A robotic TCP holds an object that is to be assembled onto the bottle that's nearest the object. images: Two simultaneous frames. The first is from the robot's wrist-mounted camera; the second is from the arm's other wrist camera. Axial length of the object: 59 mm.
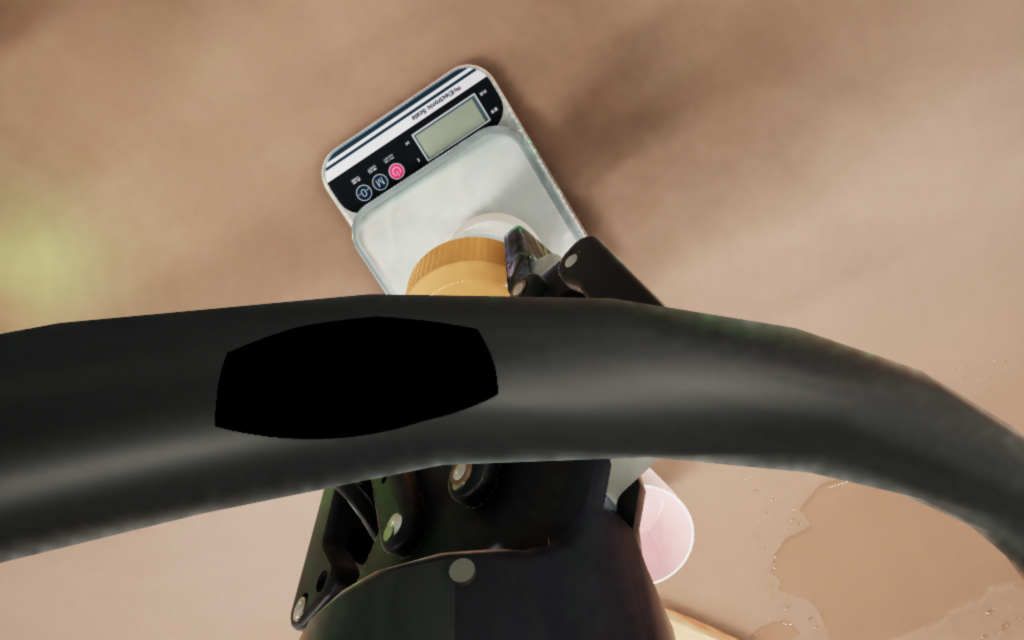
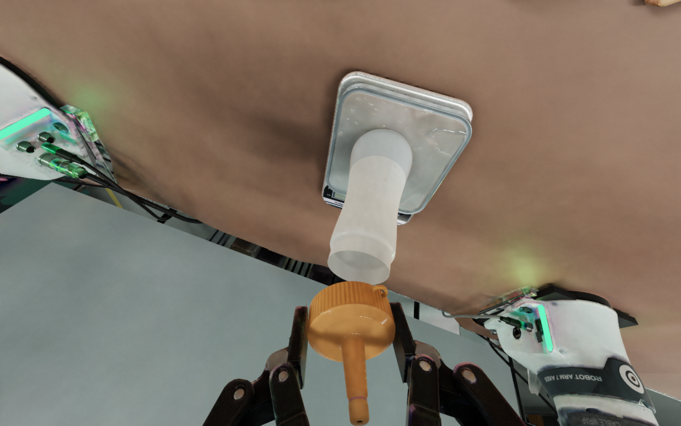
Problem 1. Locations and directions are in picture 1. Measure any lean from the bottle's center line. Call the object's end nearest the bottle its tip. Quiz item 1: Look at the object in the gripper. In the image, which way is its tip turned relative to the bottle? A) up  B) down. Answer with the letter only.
A
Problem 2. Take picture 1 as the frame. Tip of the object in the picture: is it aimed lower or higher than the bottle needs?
higher
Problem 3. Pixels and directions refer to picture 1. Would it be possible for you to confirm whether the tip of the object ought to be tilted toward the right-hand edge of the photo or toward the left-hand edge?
It ought to be tilted toward the right-hand edge.
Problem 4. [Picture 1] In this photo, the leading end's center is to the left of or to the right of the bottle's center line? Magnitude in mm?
Left, 0.4 mm
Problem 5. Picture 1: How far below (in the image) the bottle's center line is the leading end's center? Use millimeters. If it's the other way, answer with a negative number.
1.0
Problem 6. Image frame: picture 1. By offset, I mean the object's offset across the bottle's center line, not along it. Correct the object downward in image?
No
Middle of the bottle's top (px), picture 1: (484, 283)
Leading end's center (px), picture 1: (476, 298)
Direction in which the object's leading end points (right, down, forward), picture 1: [-0.03, -0.57, 0.82]
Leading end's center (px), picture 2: (349, 311)
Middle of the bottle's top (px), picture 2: (360, 254)
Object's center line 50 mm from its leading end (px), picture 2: (357, 398)
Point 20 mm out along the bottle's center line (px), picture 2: (355, 277)
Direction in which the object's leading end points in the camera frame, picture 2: [-0.04, -0.46, 0.89]
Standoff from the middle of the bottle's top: 45.4 mm
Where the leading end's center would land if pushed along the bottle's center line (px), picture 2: (361, 254)
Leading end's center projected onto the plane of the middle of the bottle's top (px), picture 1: (483, 286)
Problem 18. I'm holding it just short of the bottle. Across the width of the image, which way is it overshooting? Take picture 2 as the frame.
To the right.
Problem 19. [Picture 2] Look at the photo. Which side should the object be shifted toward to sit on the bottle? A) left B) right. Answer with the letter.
A
